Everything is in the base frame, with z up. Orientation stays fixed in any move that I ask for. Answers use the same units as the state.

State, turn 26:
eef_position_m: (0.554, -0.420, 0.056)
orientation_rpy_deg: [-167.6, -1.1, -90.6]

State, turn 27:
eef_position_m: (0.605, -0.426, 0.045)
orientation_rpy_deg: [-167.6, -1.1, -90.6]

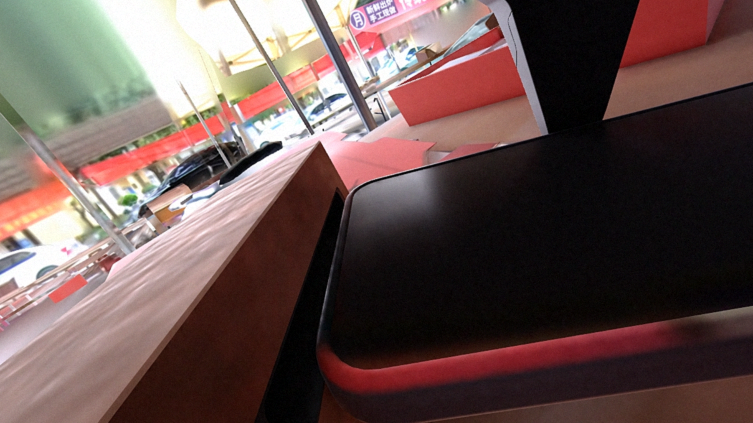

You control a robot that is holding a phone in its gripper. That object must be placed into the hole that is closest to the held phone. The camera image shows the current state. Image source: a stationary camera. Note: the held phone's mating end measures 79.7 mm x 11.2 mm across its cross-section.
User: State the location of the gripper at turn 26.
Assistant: (0.554, -0.420, 0.056)
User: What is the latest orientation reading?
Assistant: [-167.6, -1.1, -90.6]
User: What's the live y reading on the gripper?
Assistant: -0.426 m
